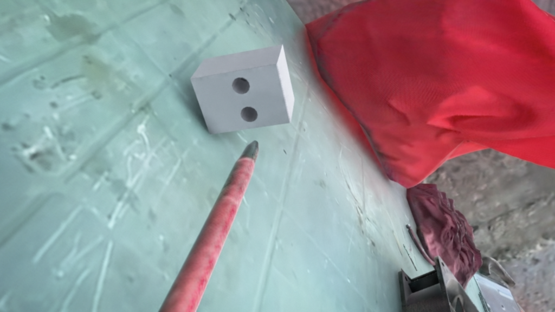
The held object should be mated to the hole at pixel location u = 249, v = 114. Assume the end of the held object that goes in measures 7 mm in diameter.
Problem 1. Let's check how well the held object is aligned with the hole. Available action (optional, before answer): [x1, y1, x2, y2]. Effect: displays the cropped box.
[210, 80, 330, 200]
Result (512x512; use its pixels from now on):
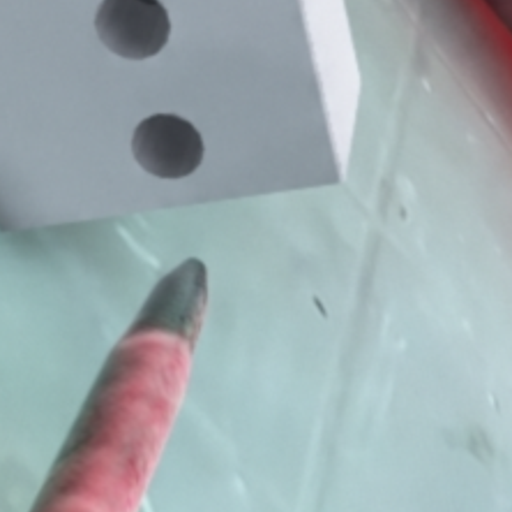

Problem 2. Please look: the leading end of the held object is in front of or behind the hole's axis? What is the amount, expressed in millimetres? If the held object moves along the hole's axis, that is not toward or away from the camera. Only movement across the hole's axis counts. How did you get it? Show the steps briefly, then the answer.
Leading end at [193, 269], hole at [167, 146]
Gap along the axis ≈ 32.2 mm
Pushed straight in, it lands at [232, 132]
Its miss has a component of 33.2 px toward the viewer
Scale that way ≈ 7.05 px/mm
Offset = 33.2 / 7.05 = 4.7 mm
=> 4.7 mm in front

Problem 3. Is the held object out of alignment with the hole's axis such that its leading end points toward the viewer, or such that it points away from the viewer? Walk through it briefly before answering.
If it were straight, the held object would be seen about 33° from end-on
It's seen about 28° from end-on
Its back end leans 33 - 28 = 5° toward the viewer, so its leading end points away from the viewer
=> away

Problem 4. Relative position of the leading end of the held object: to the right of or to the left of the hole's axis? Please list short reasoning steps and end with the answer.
Leading end at [193, 269], hole at [167, 146]
Gap along the axis ≈ 32.2 mm
Pushed straight in, it lands at [232, 132]
Its miss has a component of 57.6 px to the right
Scale that way ≈ 8.04 px/mm
Offset = 57.6 / 8.04 = 7.2 mm
=> right

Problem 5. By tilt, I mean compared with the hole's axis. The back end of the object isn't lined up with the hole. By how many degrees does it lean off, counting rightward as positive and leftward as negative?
-4°

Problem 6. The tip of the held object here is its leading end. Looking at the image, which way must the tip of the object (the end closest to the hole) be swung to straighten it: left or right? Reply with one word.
left
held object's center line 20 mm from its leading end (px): [153, 356]
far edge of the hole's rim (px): [158, 177]
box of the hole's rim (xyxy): [130, 113, 204, 179]
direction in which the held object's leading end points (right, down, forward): [0.15, -0.45, 0.88]
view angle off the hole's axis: 30 deg
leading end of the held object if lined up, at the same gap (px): [120, 284]
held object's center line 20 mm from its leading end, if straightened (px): [163, 376]
